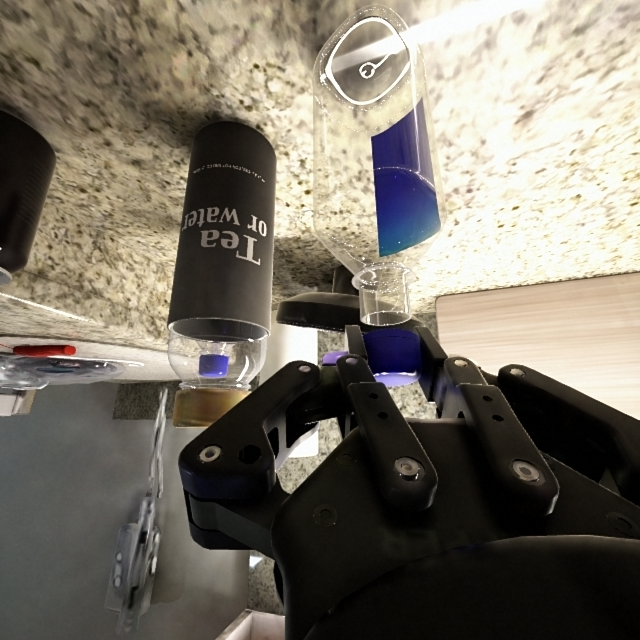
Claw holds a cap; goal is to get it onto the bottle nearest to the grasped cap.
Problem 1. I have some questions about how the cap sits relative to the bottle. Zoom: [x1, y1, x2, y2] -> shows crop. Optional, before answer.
[340, 290, 440, 390]
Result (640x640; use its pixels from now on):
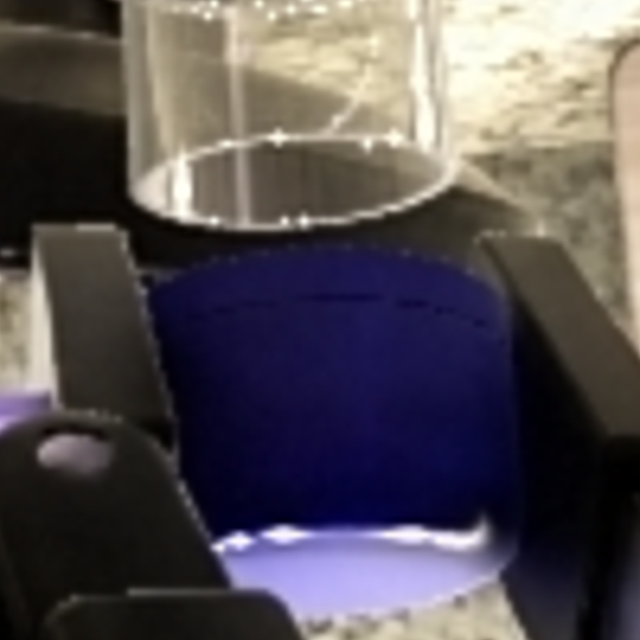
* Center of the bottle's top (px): [292, 182]
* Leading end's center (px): [306, 325]
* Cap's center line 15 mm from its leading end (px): [319, 511]
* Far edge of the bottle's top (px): [295, 226]
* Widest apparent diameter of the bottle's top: 331 px
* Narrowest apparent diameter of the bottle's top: 96 px
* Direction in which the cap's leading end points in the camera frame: [0.02, -0.90, 0.44]
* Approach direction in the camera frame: [-0.01, -0.95, 0.30]
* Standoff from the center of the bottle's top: 11.1 mm
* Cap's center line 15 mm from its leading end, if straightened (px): [320, 518]
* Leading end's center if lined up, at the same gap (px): [302, 320]
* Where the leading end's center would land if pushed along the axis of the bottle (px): [296, 188]

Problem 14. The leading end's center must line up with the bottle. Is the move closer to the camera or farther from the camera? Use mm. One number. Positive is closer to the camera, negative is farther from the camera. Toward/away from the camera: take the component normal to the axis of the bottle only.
1.7

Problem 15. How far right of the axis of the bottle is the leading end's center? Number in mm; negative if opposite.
0.2

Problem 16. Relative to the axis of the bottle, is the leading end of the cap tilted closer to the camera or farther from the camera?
Farther

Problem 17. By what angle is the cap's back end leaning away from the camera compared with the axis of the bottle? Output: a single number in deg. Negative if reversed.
-9
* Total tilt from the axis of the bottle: 9°
